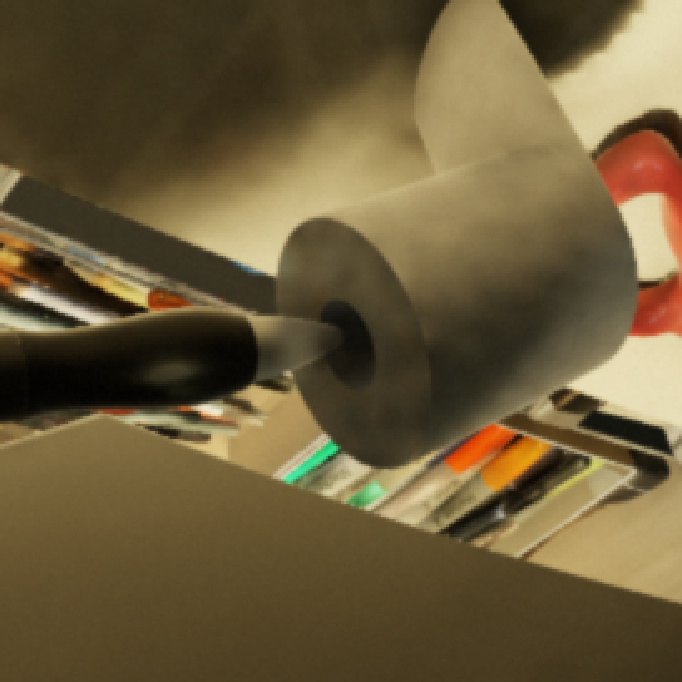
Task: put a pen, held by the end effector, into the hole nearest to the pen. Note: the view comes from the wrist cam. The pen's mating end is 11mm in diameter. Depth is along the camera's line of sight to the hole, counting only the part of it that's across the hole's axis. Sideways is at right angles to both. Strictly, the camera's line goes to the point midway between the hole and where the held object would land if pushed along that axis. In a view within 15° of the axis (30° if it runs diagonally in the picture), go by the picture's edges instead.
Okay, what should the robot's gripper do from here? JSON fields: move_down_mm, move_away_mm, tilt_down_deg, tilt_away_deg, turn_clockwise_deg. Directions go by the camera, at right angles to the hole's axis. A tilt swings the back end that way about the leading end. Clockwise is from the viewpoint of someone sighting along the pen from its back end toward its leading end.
{"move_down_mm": 1.6, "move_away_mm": -0.1, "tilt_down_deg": 10, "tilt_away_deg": 5, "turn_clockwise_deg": 0}

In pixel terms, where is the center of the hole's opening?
(346, 345)

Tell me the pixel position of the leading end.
(339, 336)

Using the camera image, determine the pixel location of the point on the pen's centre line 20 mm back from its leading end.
(215, 353)

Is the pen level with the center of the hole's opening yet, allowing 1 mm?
Yes

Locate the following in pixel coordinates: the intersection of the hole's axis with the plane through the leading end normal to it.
(343, 346)

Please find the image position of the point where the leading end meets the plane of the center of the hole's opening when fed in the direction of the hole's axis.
(342, 334)
